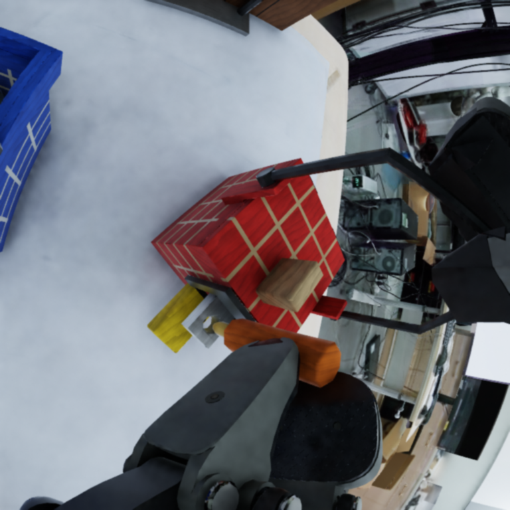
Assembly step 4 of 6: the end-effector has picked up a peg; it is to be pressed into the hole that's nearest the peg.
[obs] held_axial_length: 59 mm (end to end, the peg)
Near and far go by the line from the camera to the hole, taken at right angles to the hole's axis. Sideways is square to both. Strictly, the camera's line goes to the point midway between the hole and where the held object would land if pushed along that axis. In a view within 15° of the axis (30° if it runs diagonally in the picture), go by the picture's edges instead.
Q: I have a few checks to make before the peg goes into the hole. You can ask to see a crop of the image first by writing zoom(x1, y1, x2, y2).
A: zoom(190, 280, 290, 380)
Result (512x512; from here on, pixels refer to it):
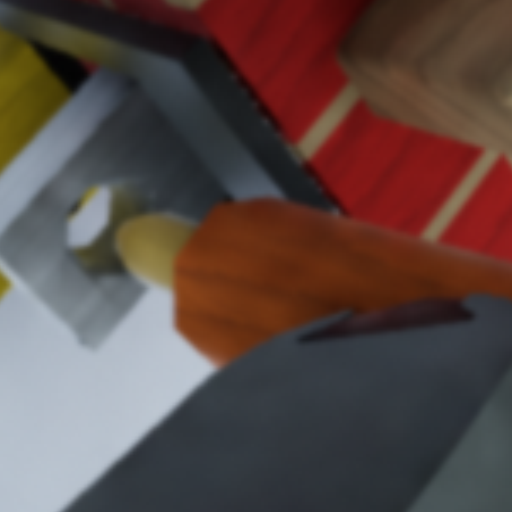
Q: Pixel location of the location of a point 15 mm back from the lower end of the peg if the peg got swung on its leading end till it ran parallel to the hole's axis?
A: (231, 291)
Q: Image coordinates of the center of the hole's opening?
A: (109, 228)
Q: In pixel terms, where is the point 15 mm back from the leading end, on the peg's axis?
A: (234, 278)
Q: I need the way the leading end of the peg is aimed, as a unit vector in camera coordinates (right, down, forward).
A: [-0.66, 0.00, 0.75]
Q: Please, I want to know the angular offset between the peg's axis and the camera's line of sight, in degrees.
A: 36
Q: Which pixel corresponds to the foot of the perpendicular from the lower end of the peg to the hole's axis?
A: (128, 239)
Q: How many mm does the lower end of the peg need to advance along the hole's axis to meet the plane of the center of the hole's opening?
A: 3.2 mm
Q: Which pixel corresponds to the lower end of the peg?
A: (129, 237)
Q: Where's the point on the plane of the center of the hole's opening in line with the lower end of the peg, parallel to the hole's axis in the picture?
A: (110, 227)
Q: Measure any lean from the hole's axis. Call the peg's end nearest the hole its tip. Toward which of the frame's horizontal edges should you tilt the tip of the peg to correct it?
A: Toward the top edge
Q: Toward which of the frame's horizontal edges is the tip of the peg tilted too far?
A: Toward the bottom edge
